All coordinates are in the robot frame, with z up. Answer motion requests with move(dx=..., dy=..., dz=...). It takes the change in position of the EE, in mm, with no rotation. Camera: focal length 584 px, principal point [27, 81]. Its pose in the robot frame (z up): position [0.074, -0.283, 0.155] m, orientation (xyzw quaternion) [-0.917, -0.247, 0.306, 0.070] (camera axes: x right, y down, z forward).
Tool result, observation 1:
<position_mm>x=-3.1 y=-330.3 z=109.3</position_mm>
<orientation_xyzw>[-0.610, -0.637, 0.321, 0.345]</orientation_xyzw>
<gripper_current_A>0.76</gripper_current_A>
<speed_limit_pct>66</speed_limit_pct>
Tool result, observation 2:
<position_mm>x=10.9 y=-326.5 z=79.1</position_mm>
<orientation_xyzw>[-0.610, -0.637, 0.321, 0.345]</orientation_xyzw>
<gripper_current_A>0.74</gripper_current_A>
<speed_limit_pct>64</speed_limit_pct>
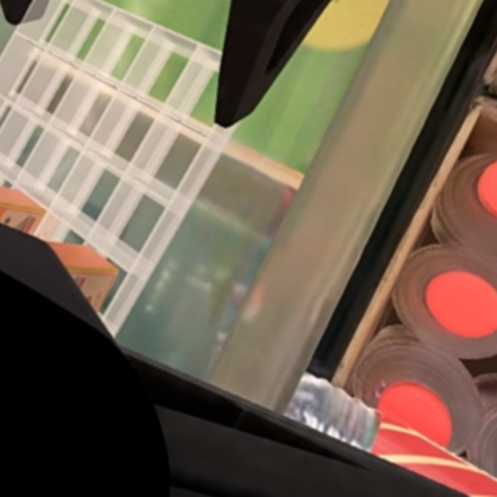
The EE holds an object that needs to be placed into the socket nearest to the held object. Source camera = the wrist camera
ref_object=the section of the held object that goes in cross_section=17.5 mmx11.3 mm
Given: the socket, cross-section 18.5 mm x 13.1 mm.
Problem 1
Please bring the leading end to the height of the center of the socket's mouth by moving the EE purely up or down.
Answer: move(dx=0.0, dy=0.0, dz=-1.0)
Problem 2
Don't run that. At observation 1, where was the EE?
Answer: x=-3.1 y=-330.3 z=109.3
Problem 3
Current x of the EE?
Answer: 10.9
